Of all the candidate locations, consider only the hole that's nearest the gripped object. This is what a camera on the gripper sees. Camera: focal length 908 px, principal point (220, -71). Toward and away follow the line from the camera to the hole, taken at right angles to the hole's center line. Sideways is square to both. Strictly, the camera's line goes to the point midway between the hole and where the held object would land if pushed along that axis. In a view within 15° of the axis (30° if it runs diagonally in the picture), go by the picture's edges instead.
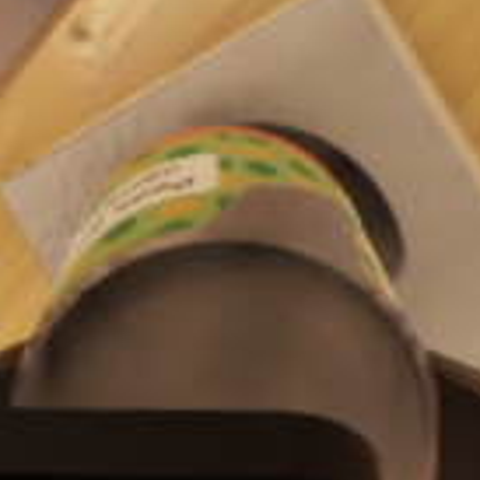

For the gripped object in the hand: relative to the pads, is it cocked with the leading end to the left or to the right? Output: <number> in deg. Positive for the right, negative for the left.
0
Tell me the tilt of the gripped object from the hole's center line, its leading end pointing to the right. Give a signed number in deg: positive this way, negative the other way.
-12
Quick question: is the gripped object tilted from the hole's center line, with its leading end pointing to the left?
Yes
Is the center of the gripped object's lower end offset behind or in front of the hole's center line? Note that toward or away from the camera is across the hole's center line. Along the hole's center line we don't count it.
In front
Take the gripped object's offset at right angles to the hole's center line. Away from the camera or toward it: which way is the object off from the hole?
toward
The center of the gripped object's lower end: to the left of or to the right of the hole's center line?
Left
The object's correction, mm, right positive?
8 mm
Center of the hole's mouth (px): (261, 265)
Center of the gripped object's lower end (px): (220, 269)
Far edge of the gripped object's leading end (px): (166, 400)
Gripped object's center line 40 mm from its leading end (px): (222, 379)
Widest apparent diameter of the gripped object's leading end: 293 px
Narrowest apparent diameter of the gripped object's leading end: 282 px
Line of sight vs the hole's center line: 23°
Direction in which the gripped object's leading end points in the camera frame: [-0.01, -0.07, 1.00]
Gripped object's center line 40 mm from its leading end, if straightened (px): (175, 364)
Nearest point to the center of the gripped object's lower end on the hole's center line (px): (250, 294)
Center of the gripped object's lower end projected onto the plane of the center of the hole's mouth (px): (233, 242)
